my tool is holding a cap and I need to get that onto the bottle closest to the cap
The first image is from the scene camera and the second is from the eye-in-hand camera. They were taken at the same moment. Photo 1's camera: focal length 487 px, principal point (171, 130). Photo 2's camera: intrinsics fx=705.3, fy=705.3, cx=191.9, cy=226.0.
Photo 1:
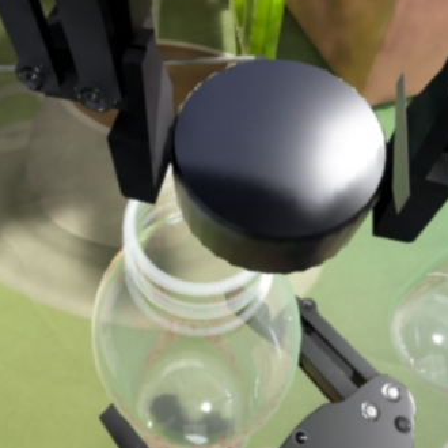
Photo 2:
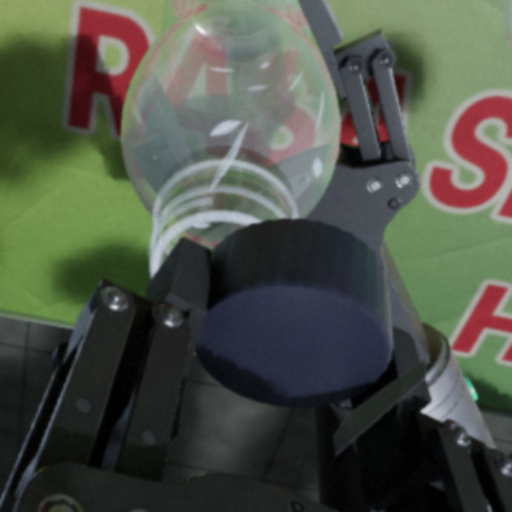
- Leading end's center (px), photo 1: (268, 181)
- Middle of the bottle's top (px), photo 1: (199, 217)
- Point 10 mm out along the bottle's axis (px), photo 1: (199, 192)
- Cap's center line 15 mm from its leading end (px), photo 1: (275, 145)
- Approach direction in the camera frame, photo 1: [0.03, 0.64, 0.76]
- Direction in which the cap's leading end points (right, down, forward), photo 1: [0.07, 0.54, 0.84]
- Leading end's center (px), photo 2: (292, 287)
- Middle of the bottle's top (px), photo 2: (221, 274)
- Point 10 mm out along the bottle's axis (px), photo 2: (219, 304)
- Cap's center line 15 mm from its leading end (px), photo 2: (289, 341)
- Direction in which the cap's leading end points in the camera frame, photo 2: [0.15, -0.66, 0.74]
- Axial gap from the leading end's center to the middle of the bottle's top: 5 mm
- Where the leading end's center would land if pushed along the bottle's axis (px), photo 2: (292, 272)
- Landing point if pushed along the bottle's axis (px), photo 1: (265, 194)
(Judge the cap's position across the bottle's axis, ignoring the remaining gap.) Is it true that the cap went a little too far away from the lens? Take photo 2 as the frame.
No
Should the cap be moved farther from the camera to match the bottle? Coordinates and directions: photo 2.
Yes
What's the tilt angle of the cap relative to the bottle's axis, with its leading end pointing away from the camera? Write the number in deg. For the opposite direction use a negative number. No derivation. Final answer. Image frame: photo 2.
-6
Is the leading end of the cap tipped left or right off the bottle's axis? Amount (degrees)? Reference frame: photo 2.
Right, 4°
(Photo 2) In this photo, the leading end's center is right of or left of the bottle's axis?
Right
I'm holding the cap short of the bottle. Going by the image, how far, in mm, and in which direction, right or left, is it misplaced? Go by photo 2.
16 mm, right
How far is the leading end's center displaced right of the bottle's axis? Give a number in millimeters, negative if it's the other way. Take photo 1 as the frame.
14
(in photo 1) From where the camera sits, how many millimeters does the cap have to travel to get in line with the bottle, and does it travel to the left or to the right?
14 mm, to the left
